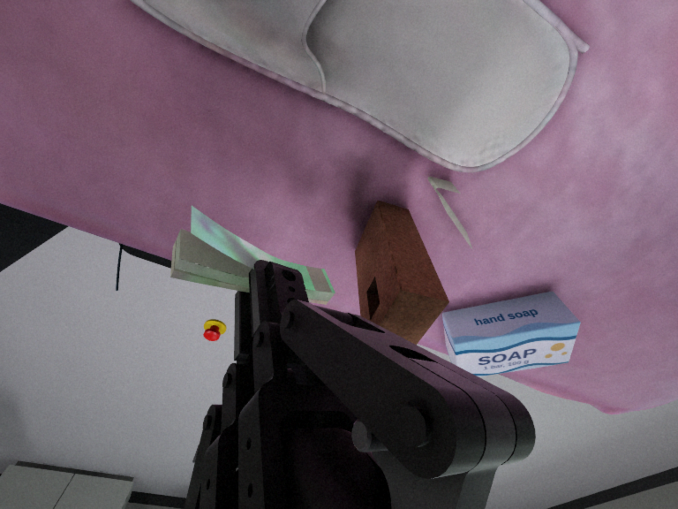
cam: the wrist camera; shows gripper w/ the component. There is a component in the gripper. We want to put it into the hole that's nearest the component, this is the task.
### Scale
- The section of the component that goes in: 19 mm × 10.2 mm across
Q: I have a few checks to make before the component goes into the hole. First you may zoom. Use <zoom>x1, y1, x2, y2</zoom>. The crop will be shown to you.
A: <zoom>210, 170, 410, 370</zoom>
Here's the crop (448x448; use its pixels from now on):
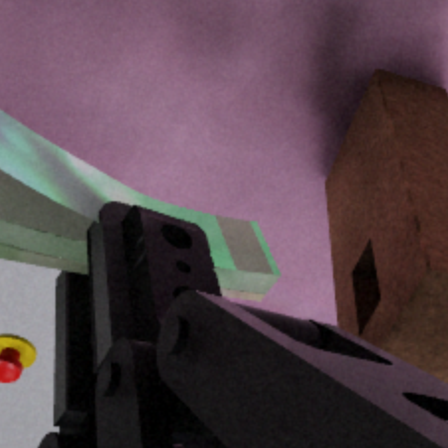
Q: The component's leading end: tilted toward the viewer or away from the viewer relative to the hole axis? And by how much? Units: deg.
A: 27° away
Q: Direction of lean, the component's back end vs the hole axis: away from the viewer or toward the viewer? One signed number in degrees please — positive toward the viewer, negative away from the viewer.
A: +27
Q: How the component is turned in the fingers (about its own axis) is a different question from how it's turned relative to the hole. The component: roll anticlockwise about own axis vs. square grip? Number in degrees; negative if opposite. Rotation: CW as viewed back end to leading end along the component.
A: +1
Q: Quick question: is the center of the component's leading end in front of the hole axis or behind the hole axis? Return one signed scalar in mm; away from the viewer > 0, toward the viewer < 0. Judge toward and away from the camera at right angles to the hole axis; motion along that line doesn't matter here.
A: +7.4
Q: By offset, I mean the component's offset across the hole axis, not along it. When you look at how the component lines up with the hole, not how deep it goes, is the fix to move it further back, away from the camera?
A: No
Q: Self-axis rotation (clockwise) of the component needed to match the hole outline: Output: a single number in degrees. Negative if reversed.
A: +3
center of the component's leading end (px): [258, 260]
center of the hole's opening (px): [365, 285]
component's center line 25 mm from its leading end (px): [172, 240]
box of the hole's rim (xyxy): [351, 237, 381, 337]
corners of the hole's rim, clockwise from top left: [370, 237], [381, 299], [359, 337], [351, 273]
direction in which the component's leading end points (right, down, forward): [0.75, 0.25, 0.61]
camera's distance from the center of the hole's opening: 16.1 cm
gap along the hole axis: 26.2 mm
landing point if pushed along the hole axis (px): [355, 283]
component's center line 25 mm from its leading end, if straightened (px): [159, 237]
